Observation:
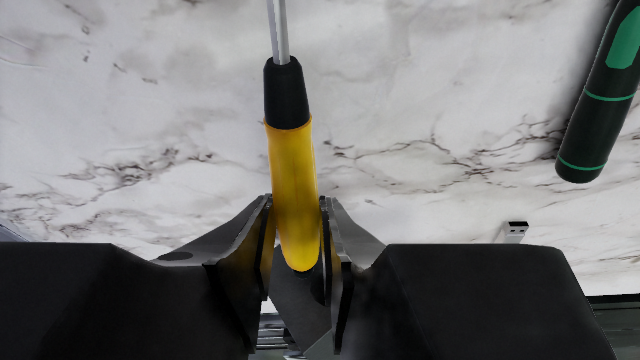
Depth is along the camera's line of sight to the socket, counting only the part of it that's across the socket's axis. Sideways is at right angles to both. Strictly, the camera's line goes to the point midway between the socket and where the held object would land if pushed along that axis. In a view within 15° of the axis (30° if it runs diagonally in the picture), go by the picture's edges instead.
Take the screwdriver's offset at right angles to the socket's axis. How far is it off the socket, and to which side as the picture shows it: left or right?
8.5 mm to the left
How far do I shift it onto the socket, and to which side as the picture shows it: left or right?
8.5 mm to the right
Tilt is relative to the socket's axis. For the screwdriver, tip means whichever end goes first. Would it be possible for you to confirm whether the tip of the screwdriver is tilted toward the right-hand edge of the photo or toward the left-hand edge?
It is tilted toward the left-hand edge.
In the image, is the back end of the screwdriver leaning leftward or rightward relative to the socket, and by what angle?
Rightward, 14.7°
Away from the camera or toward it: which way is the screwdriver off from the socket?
away
